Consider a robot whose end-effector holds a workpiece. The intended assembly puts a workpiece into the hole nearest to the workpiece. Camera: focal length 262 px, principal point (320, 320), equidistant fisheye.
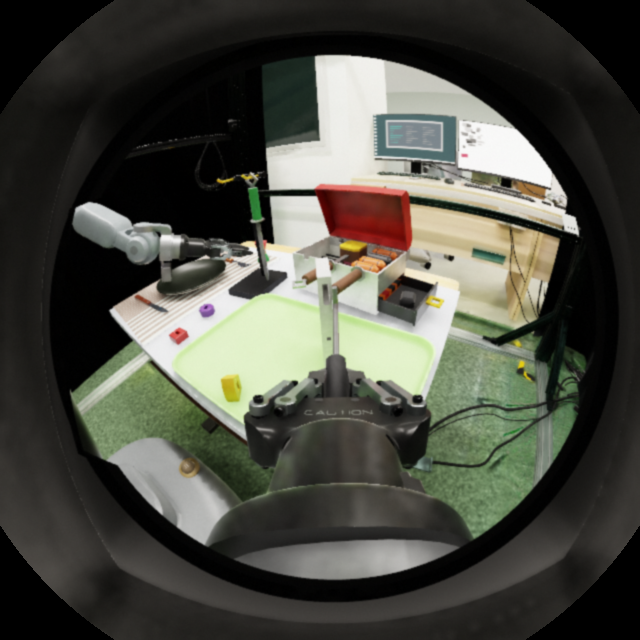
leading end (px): (335, 295)
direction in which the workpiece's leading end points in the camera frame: [0.04, -0.64, 0.77]
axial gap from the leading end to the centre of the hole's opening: 3.1 mm
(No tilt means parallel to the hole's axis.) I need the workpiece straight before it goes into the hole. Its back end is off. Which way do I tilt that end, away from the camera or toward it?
Toward the camera.
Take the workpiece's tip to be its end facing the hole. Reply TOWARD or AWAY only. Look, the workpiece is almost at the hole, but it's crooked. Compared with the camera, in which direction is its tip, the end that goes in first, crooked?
TOWARD
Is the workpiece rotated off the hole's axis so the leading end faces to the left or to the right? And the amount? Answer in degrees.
5.4° right
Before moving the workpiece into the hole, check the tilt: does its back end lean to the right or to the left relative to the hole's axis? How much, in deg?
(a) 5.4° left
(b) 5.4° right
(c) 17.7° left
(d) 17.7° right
a
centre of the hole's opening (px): (326, 294)
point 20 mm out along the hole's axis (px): (327, 304)
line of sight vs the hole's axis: 30.4°
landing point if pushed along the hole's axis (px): (334, 294)
